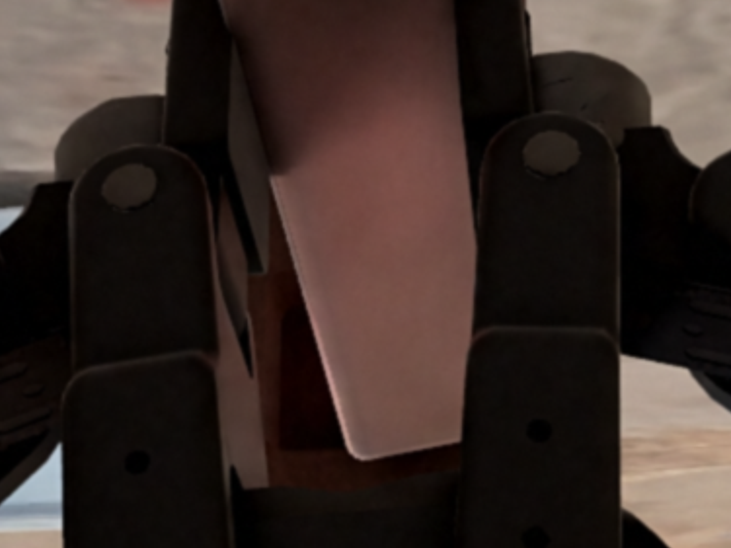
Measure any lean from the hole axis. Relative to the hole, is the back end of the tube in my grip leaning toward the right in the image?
No
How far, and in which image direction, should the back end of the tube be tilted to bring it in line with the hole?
4° to the right
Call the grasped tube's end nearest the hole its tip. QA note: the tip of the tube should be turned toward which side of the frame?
Left
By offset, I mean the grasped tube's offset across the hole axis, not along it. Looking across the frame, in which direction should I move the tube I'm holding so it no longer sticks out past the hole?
To the left.
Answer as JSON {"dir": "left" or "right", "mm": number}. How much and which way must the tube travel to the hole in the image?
{"dir": "left", "mm": 9.9}
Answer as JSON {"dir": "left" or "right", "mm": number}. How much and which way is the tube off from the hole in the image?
{"dir": "right", "mm": 9.9}
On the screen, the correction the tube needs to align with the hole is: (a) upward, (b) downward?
(a) upward
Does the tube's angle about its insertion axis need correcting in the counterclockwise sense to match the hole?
No.
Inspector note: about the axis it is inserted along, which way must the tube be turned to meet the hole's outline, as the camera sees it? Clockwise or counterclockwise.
clockwise
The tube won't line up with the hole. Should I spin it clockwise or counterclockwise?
Spin it 10° clockwise.
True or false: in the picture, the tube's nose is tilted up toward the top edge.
False
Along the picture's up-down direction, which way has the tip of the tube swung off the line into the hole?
Downward
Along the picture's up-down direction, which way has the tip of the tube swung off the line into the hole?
Downward
